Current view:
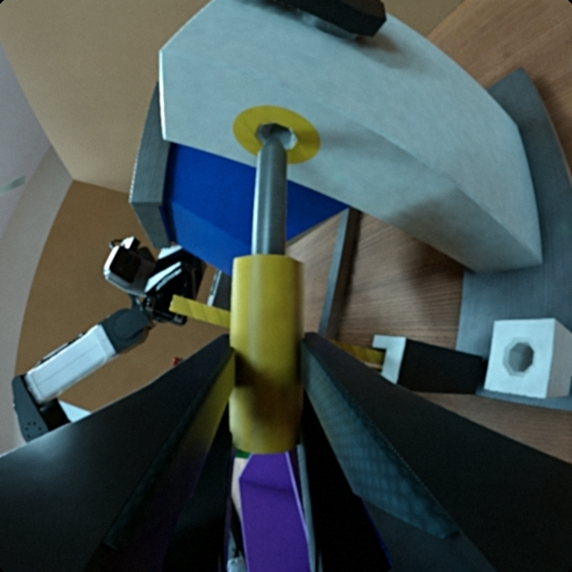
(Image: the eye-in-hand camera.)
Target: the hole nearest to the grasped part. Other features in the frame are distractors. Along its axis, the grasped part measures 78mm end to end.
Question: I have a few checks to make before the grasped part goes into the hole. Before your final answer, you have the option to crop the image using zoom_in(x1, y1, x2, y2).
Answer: zoom_in(180, 50, 340, 210)
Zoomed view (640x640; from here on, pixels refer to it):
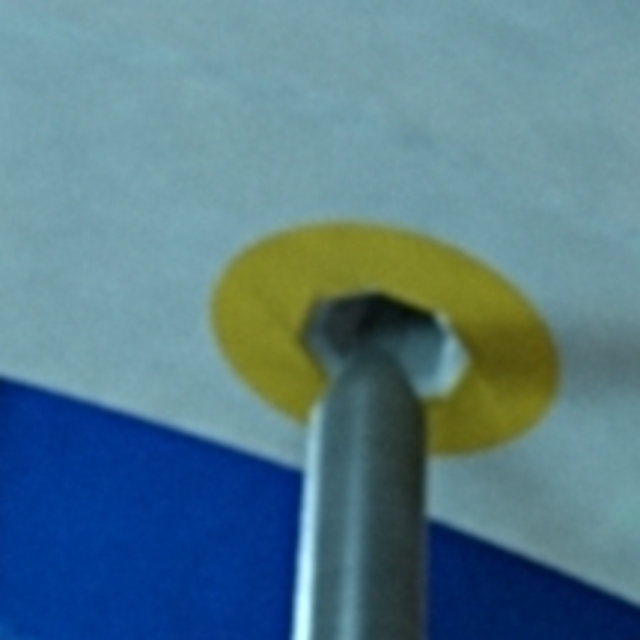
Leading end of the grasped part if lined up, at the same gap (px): [375, 369]
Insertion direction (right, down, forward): [0.22, -0.96, 0.18]
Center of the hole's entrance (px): [381, 351]
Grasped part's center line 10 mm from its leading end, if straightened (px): [337, 474]
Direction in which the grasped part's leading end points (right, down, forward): [0.02, -0.98, 0.17]
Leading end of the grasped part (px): [374, 365]

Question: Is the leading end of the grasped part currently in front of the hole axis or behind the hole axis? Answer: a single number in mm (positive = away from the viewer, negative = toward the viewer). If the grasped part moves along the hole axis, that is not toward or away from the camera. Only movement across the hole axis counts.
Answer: 0

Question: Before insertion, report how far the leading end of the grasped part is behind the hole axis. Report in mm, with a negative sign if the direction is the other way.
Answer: 0
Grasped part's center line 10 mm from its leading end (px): [368, 477]

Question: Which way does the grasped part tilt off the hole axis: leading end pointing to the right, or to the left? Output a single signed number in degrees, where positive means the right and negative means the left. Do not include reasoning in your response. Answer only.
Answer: -11.7

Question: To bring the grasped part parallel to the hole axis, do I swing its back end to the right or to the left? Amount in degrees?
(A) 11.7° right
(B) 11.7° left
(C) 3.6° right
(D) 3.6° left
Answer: B
